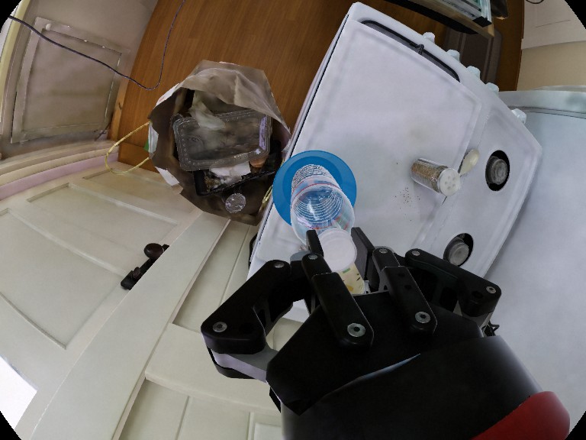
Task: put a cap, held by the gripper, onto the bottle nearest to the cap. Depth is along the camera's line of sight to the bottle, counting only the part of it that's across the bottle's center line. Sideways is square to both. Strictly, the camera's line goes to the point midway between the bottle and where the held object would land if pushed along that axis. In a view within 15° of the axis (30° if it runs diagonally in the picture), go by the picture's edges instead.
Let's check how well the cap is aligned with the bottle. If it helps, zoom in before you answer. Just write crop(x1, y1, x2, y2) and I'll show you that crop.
crop(290, 190, 390, 290)
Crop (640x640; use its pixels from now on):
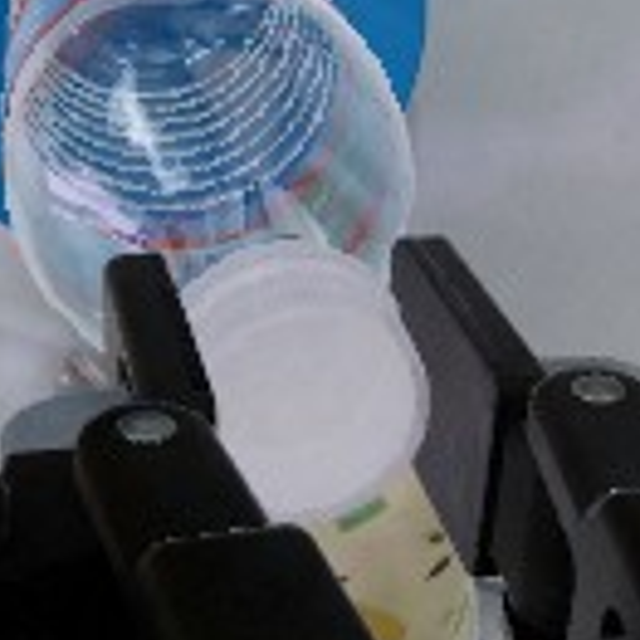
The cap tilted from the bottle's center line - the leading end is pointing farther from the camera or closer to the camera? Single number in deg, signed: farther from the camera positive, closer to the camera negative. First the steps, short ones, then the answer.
Leading end at x=280, y=358
10 mm back along its center line: x=298, y=400
If it were straight, that would be at x=295, y=401
The difference has a component of 0.0 px farther from the camera
At about 8.09 px/mm, that's 0.0 / 8.09 = 0.0 mm
Its back end leans asin(0.0 / 10) = 0° that way
Final answer: 0
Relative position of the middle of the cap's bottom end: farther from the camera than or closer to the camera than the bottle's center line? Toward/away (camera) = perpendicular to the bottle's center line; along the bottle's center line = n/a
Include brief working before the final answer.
Leading end at x=280, y=358, bottle at x=254, y=319
Gap along the axis ≈ 20.5 mm
Pushed straight on, it lands at x=253, y=280
Its miss has a component of 37.4 px closer to the camera
Scale that way ≈ 7.19 px/mm
Offset = 37.4 / 7.19 = 5.2 mm
Final answer: Closer
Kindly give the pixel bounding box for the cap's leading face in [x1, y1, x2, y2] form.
[154, 239, 402, 467]
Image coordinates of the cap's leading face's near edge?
x=243, y=248
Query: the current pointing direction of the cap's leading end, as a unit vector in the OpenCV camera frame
[-0.04, -0.36, 0.93]
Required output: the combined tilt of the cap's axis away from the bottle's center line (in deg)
2°
